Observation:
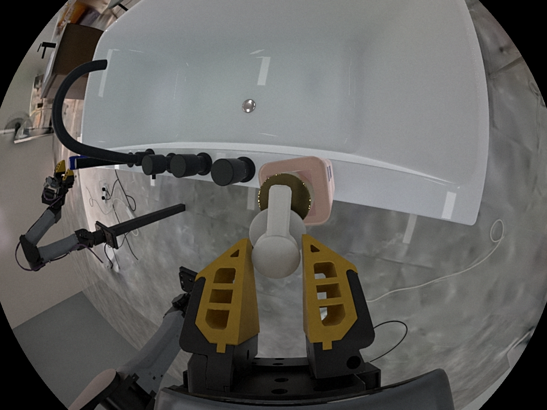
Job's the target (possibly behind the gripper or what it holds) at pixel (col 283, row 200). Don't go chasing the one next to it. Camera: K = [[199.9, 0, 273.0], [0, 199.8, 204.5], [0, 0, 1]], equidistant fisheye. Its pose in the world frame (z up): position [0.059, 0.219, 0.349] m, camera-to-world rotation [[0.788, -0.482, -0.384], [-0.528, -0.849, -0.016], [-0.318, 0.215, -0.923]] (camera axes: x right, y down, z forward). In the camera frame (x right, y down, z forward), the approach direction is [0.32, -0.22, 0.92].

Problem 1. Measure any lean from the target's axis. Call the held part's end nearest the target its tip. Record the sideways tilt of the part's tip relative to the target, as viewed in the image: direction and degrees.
Left, 15.9°

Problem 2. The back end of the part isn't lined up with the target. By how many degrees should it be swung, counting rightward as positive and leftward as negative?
-15.9°
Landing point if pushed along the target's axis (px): (280, 230)

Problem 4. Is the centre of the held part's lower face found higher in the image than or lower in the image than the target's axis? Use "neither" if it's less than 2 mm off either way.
Lower

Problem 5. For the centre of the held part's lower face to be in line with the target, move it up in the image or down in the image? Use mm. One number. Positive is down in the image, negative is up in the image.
-23.4
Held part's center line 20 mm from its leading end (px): (276, 245)
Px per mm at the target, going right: 1.3
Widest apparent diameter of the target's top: 55 px
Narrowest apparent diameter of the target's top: 51 px

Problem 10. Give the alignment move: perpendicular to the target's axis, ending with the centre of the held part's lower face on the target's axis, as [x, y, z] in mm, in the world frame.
[14.3, 18.6, 0.0]
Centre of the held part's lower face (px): (277, 234)
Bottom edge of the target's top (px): (282, 227)

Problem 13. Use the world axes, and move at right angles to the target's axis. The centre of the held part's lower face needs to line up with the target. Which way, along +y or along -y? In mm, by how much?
18.6 mm +y
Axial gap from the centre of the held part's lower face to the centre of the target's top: 8.0 mm

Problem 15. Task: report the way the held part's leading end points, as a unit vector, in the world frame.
[-0.23, 0.15, -0.96]
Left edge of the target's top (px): (257, 199)

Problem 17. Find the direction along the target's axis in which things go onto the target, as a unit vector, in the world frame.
[0.00, 0.00, -1.00]
